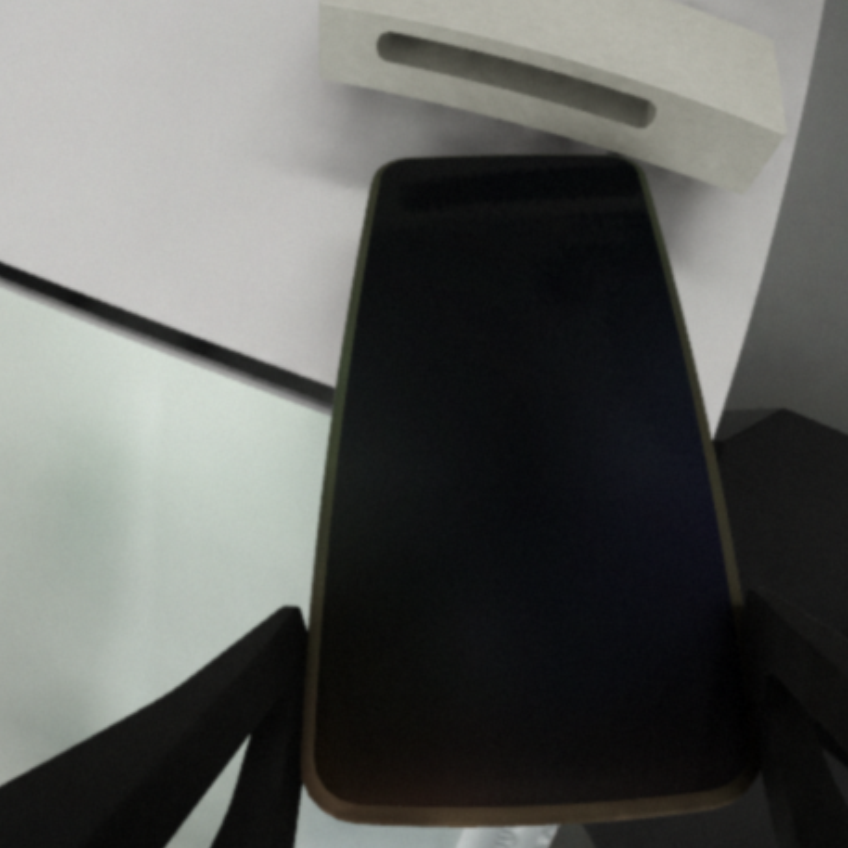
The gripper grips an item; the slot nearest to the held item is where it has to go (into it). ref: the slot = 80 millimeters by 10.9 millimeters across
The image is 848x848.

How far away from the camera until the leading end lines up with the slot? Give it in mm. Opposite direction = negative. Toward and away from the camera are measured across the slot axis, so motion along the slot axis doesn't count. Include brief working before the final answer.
Leading end at [508, 161], slot at [516, 76]
Gap along the axis ≈ 11.5 mm
Pushed straight in, it lands at [516, 135]
Its miss has a component of 56.7 px away from the camera
Scale that way ≈ 2.59 px/mm
Offset = 56.7 / 2.59 = 21.9 mm
So: -21.9

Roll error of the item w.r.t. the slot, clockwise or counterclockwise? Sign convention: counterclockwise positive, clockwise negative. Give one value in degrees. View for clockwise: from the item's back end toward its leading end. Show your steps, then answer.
Across its leading end, its midline runs from [392, 165] to [624, 162]
Matched to the slot, that would run from [392, 145] to [619, 180]
So it's rolled about 12° counterclockwise
So: +12

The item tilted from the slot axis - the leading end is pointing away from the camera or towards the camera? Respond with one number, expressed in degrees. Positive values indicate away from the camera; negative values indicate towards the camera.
+11

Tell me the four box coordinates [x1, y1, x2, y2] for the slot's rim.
[375, 29, 661, 131]

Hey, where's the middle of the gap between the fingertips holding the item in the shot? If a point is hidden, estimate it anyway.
[525, 631]

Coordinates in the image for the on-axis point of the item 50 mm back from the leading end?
[514, 283]

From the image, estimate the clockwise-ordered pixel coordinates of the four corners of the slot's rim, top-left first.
[377, 29], [661, 104], [647, 131], [375, 59]

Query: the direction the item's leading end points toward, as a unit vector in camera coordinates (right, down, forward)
[-0.03, -0.83, 0.56]

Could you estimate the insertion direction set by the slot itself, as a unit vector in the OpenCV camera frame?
[0.18, -0.89, 0.42]

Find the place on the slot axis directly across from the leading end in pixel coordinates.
[508, 101]

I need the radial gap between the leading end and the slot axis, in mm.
22.4 mm
